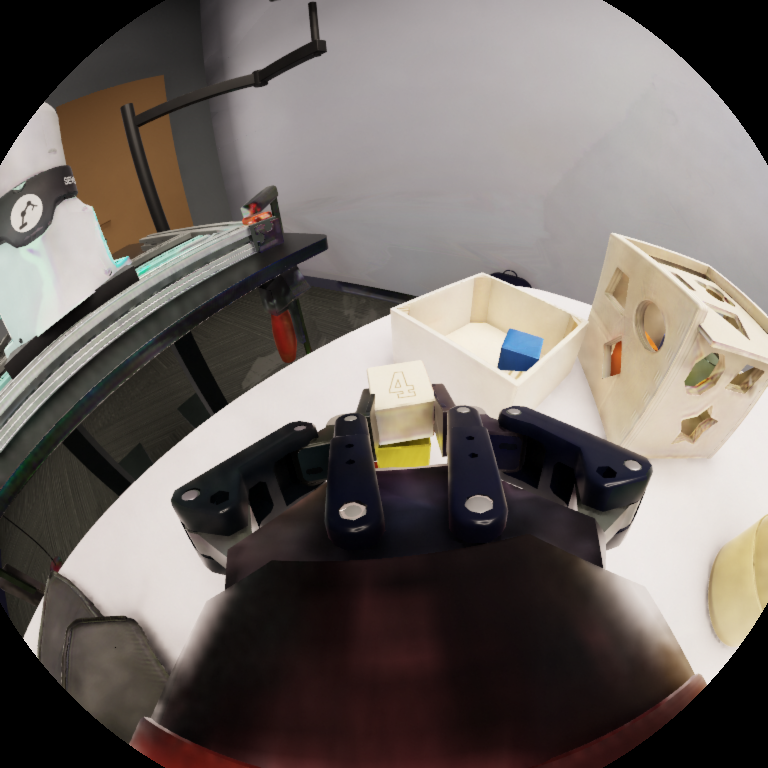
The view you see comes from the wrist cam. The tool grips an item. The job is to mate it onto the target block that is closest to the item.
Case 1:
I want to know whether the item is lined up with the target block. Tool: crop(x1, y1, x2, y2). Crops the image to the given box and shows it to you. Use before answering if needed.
crop(350, 370, 460, 480)
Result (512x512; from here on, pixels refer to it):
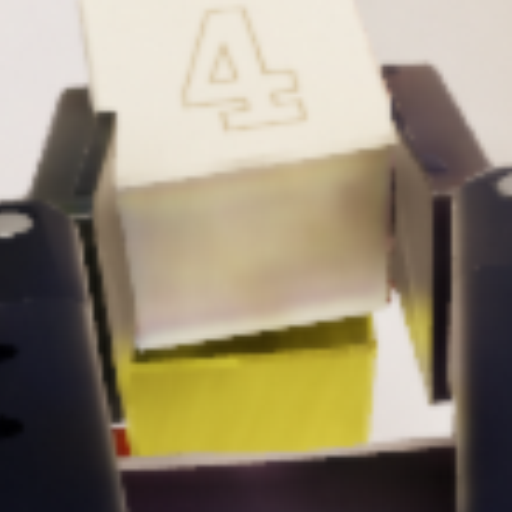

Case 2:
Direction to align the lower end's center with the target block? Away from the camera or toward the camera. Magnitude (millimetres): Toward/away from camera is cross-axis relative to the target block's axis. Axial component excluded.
Away, 0.2 mm

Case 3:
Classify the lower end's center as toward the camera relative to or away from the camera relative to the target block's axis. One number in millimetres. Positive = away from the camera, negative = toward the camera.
-0.2

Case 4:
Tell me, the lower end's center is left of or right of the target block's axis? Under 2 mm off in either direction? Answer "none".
none

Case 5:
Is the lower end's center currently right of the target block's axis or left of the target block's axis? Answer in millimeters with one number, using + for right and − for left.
0.5

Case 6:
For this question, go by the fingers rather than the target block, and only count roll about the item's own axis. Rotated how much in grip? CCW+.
+7°

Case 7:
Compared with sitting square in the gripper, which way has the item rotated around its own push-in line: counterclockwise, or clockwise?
It has rotated counterclockwise, by 7 degrees.

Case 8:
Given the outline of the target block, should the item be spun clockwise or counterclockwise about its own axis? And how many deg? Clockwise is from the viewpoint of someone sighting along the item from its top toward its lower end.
Clockwise, 6°

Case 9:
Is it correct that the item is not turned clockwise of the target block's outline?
Yes

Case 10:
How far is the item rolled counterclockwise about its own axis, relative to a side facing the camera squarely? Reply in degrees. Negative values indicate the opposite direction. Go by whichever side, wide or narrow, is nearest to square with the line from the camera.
7

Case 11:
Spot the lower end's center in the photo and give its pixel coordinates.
(242, 234)

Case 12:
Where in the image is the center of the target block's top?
(239, 258)

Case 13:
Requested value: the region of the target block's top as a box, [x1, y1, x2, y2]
[112, 156, 380, 370]

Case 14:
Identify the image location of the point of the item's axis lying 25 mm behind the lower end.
(231, 82)

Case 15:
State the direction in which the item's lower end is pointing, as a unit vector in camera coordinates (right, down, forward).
[0.09, 0.72, 0.69]

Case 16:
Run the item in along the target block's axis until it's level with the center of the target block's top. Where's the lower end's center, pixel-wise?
(243, 259)

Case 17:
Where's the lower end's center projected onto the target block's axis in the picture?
(237, 232)
